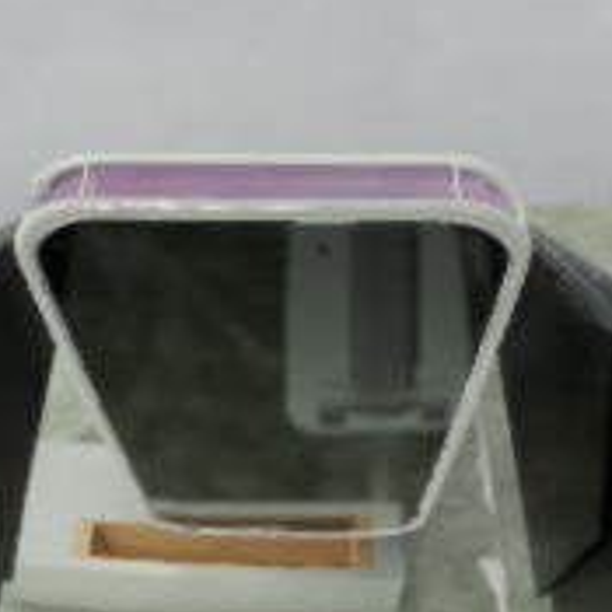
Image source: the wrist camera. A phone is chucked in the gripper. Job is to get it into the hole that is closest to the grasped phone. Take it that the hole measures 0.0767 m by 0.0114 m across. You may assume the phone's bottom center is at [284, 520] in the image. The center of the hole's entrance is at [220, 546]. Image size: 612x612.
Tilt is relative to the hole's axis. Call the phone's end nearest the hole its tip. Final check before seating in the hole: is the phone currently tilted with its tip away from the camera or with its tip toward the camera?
It is tilted with its tip 6° away from the camera.
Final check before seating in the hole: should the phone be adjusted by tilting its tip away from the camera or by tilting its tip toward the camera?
It should be adjusted by tilting its tip 6° toward the camera.
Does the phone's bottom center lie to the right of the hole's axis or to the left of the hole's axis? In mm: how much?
19.2 mm right
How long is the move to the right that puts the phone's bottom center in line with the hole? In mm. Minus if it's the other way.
-19.2
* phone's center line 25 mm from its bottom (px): [283, 492]
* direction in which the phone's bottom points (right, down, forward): [0.05, 0.68, 0.73]
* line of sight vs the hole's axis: 22 deg
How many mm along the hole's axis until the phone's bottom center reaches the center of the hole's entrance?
Unclear at this size: roughly 0 to 20 mm. A closer look would help.
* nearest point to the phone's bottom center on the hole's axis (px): [217, 536]
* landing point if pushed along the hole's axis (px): [286, 530]
